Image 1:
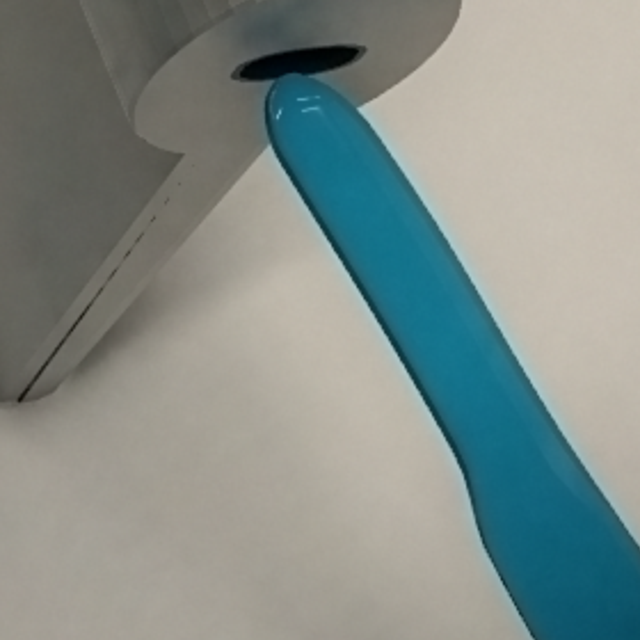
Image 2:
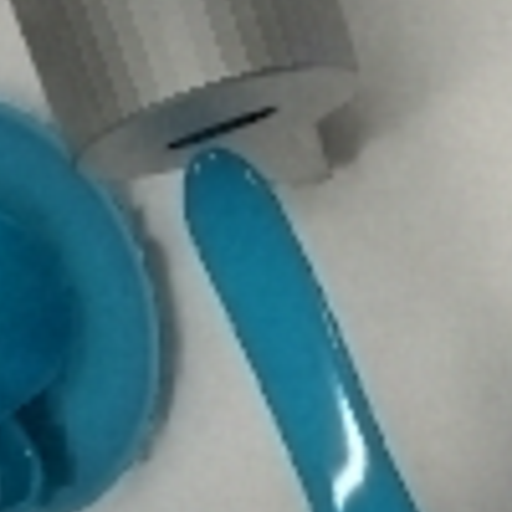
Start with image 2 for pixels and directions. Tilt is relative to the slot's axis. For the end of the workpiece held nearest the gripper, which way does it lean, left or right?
right
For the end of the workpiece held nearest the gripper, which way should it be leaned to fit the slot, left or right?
left
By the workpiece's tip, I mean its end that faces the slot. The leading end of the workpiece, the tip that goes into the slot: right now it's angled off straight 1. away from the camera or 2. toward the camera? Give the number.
1
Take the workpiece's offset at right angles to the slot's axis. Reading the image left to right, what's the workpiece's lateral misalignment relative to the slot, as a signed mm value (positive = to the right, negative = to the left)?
-2.9 mm
